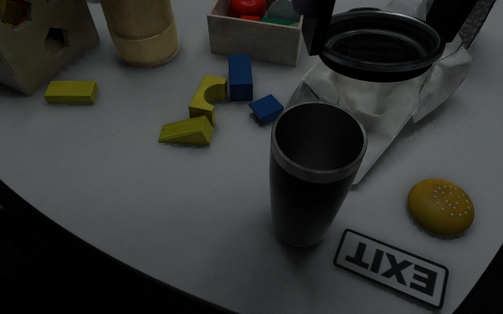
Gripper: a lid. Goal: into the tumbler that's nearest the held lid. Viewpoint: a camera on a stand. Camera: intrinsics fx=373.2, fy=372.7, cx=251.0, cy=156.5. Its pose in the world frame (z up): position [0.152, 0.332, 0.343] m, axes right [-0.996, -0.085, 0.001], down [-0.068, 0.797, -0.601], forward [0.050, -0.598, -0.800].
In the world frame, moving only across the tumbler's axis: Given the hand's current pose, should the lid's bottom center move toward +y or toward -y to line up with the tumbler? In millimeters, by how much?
-y, 0.9 mm
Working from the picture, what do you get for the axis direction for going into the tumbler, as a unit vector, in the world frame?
[0.00, 0.00, -1.00]
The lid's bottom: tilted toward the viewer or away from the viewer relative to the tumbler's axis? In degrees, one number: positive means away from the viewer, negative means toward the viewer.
-9.5
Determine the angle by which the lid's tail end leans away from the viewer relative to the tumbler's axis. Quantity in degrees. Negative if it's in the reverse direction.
9.5
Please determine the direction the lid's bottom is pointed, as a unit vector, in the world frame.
[-0.05, 0.18, -0.98]
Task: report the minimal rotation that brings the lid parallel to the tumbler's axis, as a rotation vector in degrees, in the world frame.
[-11, -3, 0]
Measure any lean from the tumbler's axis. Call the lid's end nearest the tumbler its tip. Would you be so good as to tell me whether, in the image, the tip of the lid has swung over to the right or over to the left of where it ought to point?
It has swung 5.5° over to the right.
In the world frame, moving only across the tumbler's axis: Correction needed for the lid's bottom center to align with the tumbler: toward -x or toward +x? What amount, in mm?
+x, 20.4 mm
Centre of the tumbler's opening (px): (319, 134)
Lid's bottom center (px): (373, 54)
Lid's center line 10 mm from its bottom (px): (376, 37)
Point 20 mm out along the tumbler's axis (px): (323, 115)
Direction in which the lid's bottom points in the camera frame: [0.04, 0.74, 0.67]
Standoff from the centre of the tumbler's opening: 74.6 mm
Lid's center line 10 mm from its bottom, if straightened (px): (378, 39)
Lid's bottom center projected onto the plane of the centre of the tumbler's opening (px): (347, 137)
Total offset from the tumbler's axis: 20.4 mm
